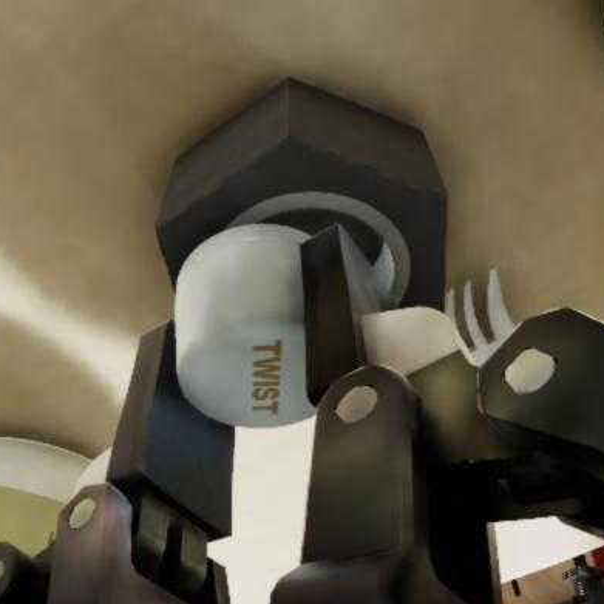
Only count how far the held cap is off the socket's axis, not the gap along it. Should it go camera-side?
Yes.

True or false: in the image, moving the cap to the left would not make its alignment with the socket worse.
False

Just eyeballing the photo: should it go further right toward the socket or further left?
It should go further right.

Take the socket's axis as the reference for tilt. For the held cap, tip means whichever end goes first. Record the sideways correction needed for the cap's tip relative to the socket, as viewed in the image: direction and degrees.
Right, 5°

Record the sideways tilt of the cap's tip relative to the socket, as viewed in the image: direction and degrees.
Left, 5°
